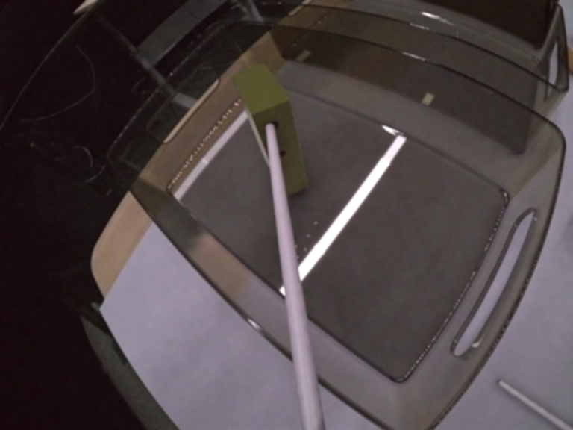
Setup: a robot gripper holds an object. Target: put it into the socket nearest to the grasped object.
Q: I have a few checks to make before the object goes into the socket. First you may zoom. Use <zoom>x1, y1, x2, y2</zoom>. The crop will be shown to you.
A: <zoom>220, 80, 320, 180</zoom>
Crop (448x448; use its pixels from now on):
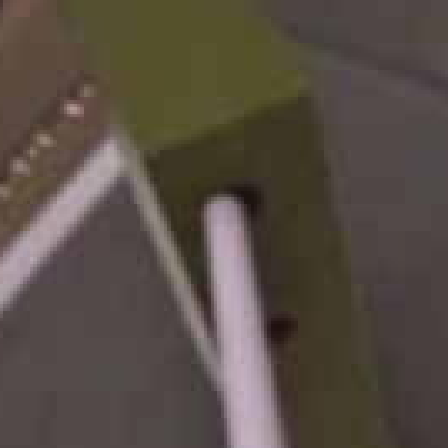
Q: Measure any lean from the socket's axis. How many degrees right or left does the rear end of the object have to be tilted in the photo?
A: 12.4° right.
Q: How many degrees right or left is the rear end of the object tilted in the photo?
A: 12.4° left.
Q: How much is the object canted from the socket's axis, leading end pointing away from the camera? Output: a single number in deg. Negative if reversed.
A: 10.1
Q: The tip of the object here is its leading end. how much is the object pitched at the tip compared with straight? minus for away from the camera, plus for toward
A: -10.1°
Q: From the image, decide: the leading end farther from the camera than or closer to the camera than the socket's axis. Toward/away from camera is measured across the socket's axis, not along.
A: Closer
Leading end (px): (223, 207)
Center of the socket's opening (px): (237, 208)
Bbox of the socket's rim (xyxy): [209, 185, 264, 230]
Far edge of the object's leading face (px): (230, 220)
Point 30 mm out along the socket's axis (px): (345, 404)
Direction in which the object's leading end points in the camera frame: [-0.13, -0.83, 0.55]
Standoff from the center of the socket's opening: 1.5 mm
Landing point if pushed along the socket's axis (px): (218, 198)
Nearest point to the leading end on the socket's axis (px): (241, 216)
